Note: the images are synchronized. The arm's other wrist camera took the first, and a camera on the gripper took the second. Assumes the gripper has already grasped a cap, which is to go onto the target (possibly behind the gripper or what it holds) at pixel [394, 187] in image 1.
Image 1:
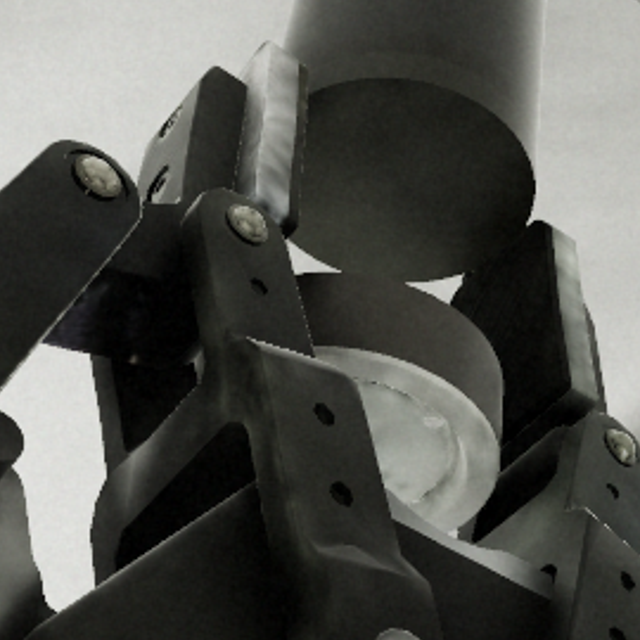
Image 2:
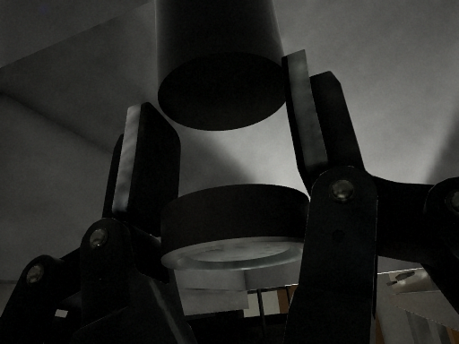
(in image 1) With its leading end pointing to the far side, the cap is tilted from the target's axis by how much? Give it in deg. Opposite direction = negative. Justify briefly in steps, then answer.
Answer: Leading end at [346, 382]
10 mm back along its center line: [338, 442]
If it were straight, that would be at [337, 444]
The difference has a component of 1.6 px to the near side
At about 4.71 px/mm, that's 1.6 / 4.71 = 0.3 mm
Its rear end leans asin(0.3 / 10) = 2° that way, so its leading end points to the far side
Answer: 2

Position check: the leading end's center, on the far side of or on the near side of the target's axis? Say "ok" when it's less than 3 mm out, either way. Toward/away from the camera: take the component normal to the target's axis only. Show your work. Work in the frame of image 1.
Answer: Image 1: leading end at [346, 382], target at [394, 187]
Image 2: leading end at [235, 211], target at [224, 98]
Let g be the gap along the axis, d the offset away from image 1's camera, and s the offset to the right in image 1
s ≈ -2.9 mm
In image 1 it looks 25.5 mm out along the axis: 0.7 g + 0.72 d + 0.01 s = 25.5
In image 2 it looks -0.7 mm across the axis (right is positive): 0.77 d + 0.64 s = -0.7
Solving: g = 34.9 mm, d = 1.5 mm
Answer: ok

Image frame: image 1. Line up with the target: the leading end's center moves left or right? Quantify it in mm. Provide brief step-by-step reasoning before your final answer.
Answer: Leading end at [346, 382], target at [394, 187]
Gap along the axis ≈ 35.1 mm
Pushed straight on, it lands at [372, 192]
Its miss has a component of 20.4 px left
Scale that way ≈ 6.96 px/mm
Offset = 20.4 / 6.96 = 2.9 mm
Answer: 2.9 mm right
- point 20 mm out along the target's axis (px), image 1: [380, 290]
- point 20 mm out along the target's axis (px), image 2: [231, 157]
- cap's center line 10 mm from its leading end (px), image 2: [238, 248]
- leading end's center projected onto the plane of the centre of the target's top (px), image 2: [223, 104]

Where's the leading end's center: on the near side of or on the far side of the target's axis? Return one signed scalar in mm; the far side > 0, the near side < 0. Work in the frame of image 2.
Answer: 3.3

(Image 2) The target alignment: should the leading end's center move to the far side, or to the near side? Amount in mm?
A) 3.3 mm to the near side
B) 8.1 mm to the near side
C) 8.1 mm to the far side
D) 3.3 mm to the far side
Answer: A

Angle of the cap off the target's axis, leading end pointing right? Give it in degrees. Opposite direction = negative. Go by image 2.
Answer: 1
